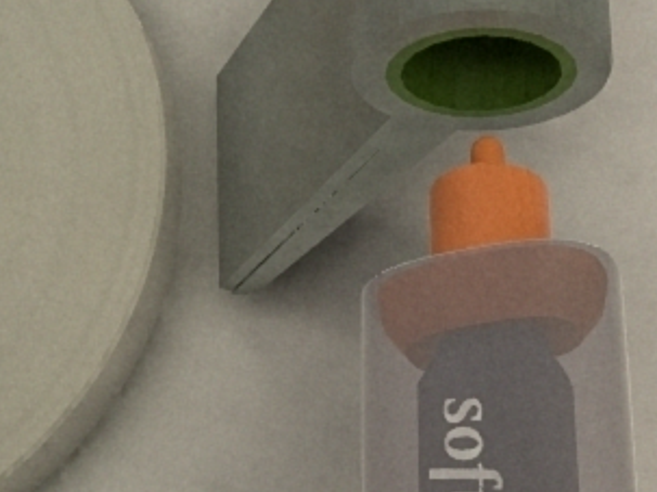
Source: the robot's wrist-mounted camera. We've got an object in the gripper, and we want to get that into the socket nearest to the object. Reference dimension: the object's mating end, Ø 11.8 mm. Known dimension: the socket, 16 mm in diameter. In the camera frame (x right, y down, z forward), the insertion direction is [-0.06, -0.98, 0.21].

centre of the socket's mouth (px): x=481, y=74
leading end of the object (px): x=487, y=139
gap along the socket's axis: 6.8 mm
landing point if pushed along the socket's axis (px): x=483, y=76
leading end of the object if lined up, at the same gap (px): x=484, y=137
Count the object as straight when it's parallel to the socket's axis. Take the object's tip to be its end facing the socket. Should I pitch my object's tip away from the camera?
No.
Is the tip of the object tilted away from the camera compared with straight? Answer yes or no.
yes
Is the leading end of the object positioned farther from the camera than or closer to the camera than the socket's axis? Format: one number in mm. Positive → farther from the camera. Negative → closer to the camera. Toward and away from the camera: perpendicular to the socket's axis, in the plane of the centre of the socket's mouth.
0.4
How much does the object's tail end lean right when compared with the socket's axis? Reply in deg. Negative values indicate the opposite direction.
-1
